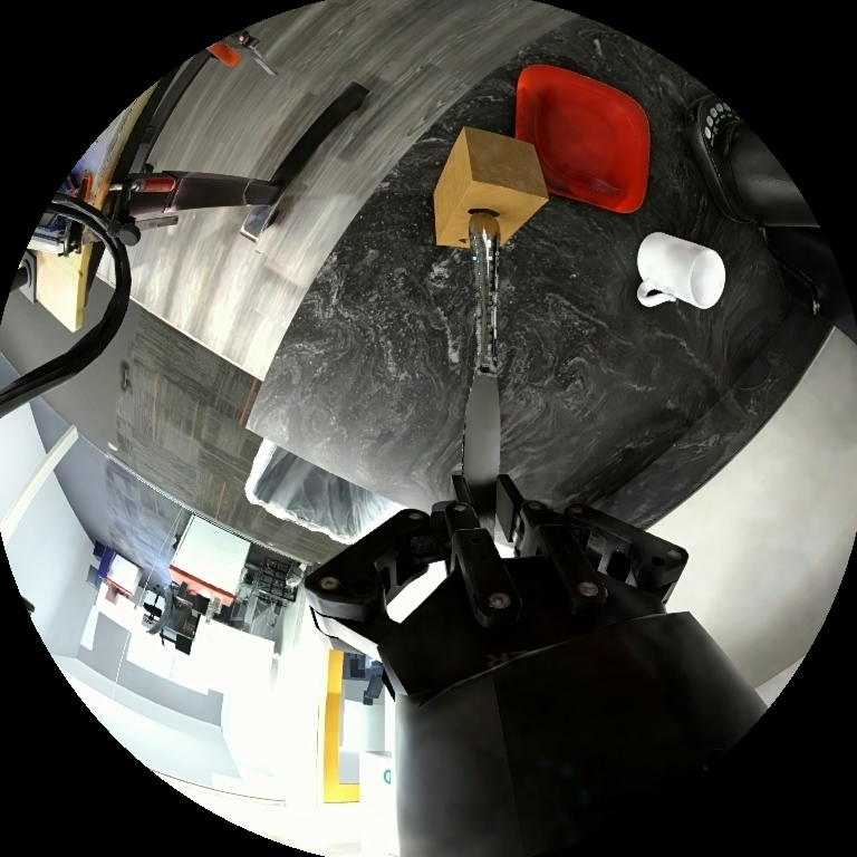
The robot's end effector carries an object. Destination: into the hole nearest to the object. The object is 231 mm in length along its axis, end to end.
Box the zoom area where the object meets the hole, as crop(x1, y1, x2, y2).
crop(390, 180, 520, 310)
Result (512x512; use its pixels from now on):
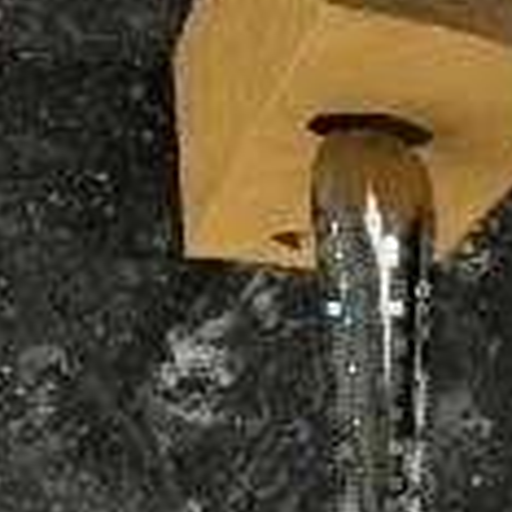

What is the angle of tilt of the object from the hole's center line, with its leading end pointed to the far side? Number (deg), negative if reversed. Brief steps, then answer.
If it were straight, the object would be seen about 55° from end-on
It's seen about 47° from end-on
Its tail end leans 55 - 47 = 8° to the near side, so its leading end points to the far side
=> +8
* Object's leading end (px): [370, 134]
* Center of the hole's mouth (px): [370, 130]
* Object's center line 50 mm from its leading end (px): [378, 356]
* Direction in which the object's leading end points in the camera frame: [0.05, -1.00, 0.05]
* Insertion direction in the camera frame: [-0.04, -1.00, -0.09]
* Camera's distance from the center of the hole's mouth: 22.9 cm
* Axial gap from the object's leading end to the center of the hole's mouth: 0.8 mm
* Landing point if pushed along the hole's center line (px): [370, 130]
